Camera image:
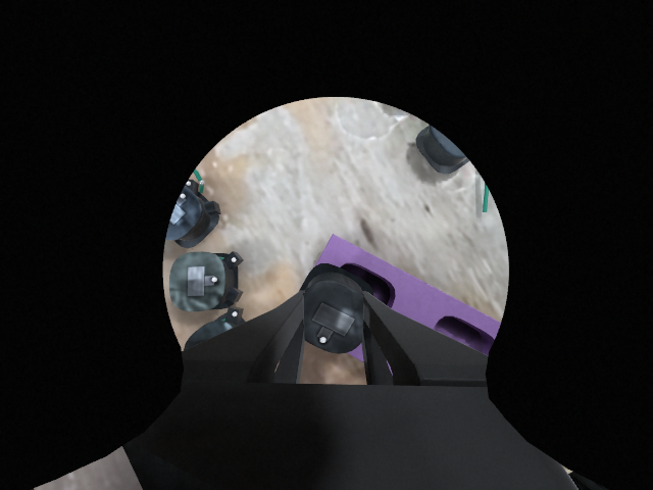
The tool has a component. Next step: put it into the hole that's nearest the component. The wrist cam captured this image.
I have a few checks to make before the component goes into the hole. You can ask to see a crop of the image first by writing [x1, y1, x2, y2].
[250, 200, 480, 430]
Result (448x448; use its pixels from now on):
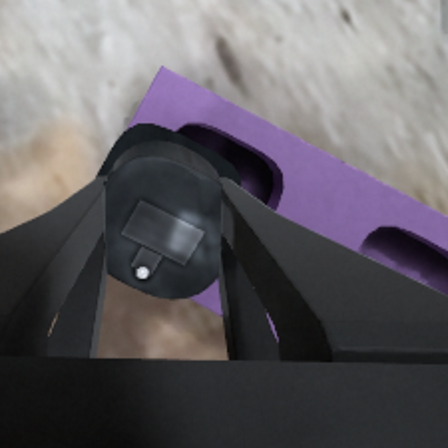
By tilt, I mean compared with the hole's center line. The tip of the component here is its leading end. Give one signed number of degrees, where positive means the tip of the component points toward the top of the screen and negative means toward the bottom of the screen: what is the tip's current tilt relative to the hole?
19.8
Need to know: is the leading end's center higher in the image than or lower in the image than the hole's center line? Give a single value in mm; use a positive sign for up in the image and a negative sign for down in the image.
1
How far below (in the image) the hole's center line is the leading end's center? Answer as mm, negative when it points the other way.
-1
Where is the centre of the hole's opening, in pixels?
(208, 198)
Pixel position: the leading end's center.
(159, 199)
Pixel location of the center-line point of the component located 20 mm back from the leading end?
(159, 236)
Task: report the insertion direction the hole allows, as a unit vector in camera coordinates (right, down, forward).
[0.03, 0.13, 0.99]
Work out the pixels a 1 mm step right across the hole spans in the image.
3.5
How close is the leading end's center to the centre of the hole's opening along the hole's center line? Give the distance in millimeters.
Unclear from nearly end-on: roughly 10 to 27 mm. A side view would settle it.
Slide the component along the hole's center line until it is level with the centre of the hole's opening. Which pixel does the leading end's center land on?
(160, 195)
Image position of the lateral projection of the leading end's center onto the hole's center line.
(213, 202)
